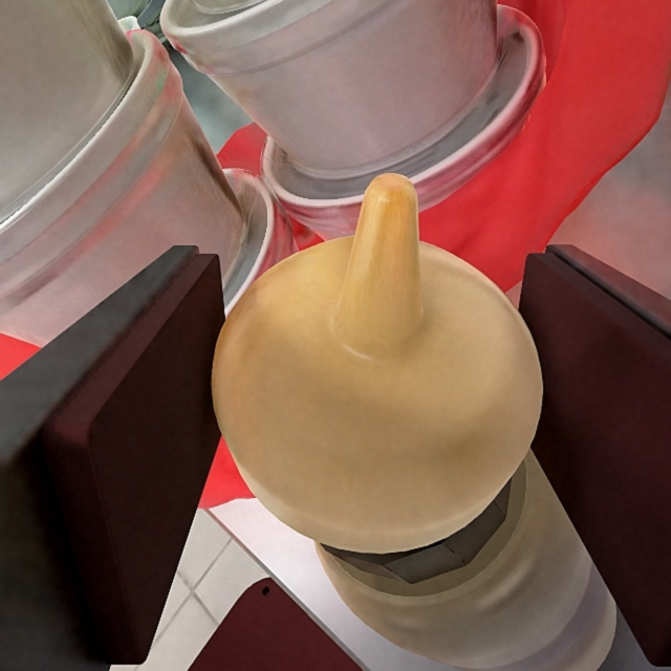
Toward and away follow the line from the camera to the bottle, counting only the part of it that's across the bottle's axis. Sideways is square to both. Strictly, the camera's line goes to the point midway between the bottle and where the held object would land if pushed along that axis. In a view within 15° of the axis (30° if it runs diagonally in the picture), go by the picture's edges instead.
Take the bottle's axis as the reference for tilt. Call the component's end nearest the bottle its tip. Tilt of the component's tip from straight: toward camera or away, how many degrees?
Away, 18.8°
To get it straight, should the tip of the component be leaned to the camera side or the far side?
Lean it 18.8° to the camera side.
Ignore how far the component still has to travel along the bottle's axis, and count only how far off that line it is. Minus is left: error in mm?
3.2 mm
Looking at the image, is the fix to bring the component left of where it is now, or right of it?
The fix is to bring it left.
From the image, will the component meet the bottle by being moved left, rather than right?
Yes
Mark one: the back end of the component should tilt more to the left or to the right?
left
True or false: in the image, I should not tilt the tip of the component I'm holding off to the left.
True
